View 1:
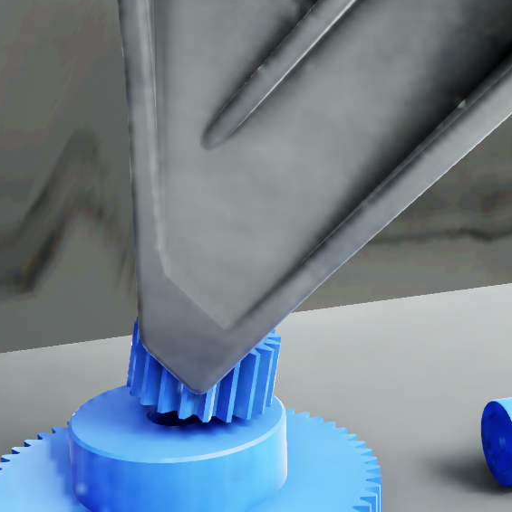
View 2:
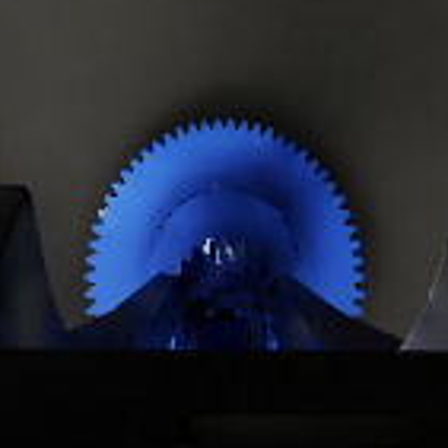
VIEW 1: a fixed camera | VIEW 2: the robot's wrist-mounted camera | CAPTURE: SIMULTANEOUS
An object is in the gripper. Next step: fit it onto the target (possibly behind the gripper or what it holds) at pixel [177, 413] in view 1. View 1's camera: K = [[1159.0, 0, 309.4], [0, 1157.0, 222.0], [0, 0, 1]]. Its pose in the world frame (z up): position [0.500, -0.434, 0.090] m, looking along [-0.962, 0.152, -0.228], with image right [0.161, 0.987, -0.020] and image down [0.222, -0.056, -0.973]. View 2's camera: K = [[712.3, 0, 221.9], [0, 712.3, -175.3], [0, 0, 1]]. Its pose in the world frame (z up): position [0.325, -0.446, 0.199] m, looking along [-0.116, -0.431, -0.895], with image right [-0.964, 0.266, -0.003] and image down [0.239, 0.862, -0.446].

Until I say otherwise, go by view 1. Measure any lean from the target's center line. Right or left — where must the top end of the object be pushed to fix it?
It must be pushed to the left.
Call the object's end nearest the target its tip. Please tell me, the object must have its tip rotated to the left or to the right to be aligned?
To the right.
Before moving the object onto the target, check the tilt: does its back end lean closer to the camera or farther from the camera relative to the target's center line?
Closer
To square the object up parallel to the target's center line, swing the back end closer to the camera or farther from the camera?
Farther
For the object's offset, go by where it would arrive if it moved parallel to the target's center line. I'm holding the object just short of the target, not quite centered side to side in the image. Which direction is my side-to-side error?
Rightward.
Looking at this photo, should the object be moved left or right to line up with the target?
It should be moved left.
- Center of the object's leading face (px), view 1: [199, 391]
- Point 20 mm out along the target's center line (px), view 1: [171, 290]
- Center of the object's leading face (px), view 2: [222, 297]
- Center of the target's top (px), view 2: [224, 274]
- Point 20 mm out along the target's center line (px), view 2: [224, 286]
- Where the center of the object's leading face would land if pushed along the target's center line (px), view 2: [222, 294]
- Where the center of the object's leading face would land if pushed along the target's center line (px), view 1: [200, 415]
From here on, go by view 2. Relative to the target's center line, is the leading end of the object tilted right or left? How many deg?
Left, 1°
